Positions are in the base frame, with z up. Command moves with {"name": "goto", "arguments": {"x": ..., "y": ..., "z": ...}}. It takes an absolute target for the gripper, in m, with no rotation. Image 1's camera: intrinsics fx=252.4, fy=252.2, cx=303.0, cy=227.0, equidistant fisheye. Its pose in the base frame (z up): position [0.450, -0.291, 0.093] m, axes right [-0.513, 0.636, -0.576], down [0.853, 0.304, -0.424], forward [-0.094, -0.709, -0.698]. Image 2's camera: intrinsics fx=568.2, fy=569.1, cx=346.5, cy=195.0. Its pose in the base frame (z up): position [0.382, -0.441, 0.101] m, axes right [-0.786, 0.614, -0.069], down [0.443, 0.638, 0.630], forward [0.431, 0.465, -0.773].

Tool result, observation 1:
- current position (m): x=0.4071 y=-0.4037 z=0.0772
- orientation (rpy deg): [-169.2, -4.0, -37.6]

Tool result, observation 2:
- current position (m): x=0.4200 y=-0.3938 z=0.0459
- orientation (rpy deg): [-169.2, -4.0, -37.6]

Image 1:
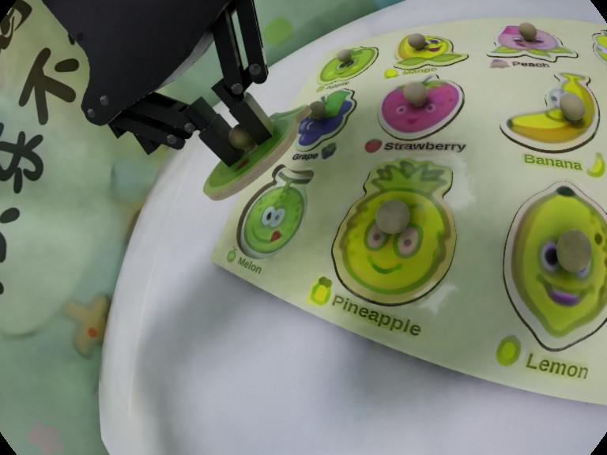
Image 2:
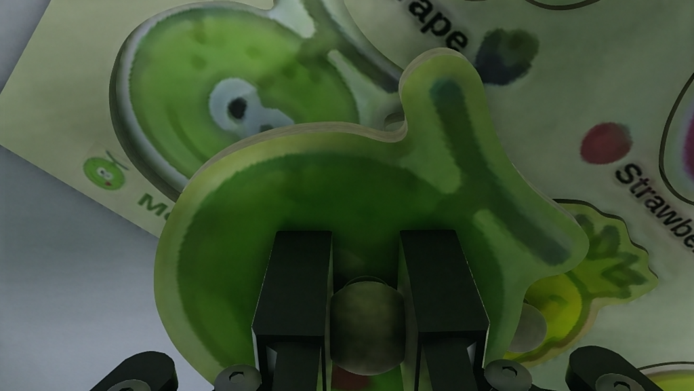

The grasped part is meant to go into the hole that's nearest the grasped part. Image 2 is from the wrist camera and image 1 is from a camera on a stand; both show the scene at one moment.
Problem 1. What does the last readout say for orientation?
[-169.2, -4.0, -37.6]

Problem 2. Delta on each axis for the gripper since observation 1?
x=0.0129 y=0.0099 z=-0.0313

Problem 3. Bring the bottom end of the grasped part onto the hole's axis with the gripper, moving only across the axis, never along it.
{"name": "goto", "arguments": {"x": 0.4355, "y": -0.4086, "z": 0.0459}}

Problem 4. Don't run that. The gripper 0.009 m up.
{"name": "goto", "arguments": {"x": 0.4200, "y": -0.3938, "z": 0.0549}}
